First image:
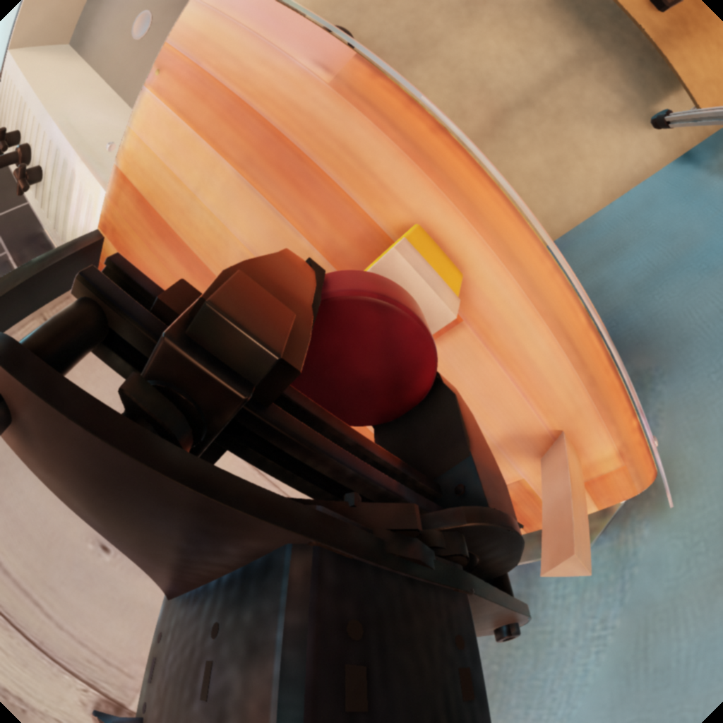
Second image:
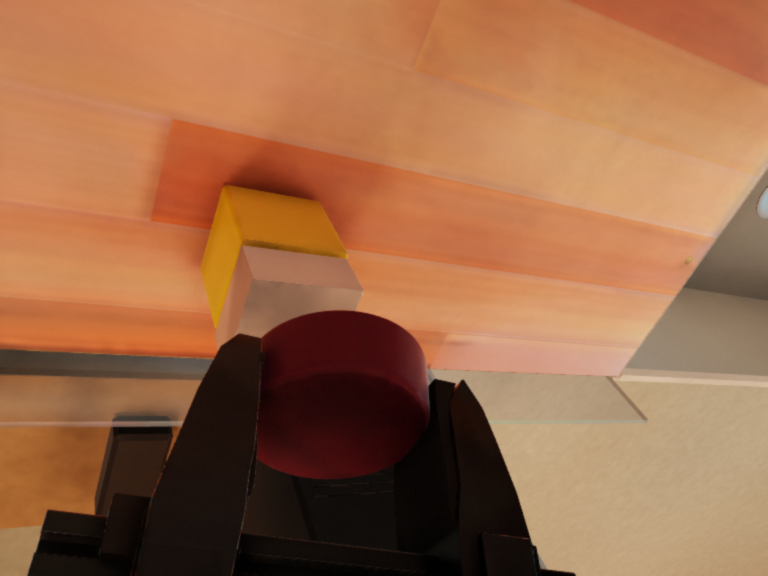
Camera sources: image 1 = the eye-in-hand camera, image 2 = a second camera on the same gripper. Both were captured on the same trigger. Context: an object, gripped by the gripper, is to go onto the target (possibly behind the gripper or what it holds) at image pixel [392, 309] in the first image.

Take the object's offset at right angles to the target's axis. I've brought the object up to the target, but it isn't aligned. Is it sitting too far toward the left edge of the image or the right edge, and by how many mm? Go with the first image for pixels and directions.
The left edge, 6 mm
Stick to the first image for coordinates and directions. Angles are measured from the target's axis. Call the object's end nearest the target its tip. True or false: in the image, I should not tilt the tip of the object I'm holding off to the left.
True
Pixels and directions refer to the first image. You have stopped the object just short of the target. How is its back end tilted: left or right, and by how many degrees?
Right, 17°
